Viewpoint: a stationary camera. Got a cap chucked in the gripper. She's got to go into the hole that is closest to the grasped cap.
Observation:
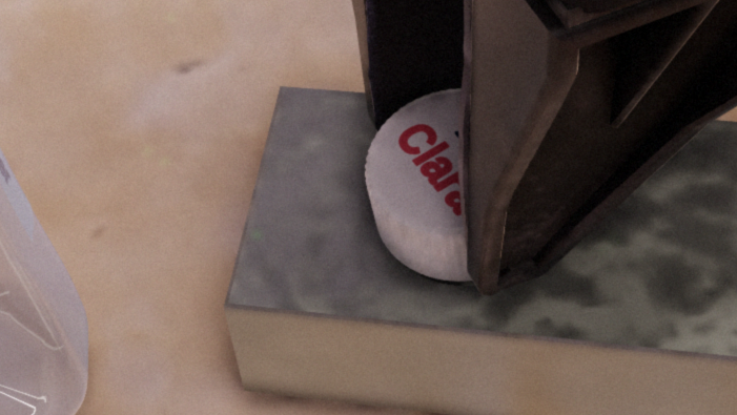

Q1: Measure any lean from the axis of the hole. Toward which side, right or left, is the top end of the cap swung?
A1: left
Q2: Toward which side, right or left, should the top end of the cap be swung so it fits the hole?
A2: right
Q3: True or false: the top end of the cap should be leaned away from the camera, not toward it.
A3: True
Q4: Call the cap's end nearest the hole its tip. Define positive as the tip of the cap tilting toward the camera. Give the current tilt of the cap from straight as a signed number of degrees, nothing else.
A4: -2
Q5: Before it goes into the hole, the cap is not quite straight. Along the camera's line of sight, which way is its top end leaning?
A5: Toward the camera
